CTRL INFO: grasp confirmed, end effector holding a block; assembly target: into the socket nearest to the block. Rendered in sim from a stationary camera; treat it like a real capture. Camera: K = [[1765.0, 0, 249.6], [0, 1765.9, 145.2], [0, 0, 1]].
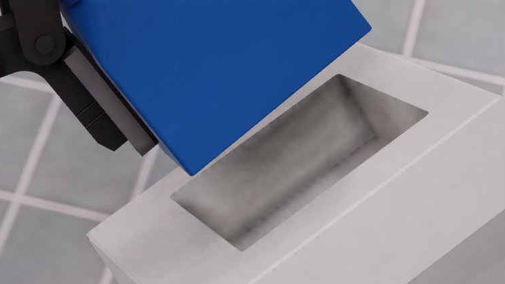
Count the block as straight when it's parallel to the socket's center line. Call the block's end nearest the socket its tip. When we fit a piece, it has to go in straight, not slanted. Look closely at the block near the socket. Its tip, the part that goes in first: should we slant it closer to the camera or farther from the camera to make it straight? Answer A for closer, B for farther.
B
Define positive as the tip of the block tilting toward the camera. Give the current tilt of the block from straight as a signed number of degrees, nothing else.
11
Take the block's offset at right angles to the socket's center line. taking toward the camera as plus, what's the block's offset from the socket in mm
+4 mm
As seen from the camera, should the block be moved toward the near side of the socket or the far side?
far
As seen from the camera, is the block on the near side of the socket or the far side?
near
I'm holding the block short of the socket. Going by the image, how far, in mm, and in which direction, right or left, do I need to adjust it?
2 mm, left
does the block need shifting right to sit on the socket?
no
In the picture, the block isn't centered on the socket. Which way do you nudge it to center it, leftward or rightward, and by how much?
Leftward, 2 mm
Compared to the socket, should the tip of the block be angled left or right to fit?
Left.
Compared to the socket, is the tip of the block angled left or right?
Right.
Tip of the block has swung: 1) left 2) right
2
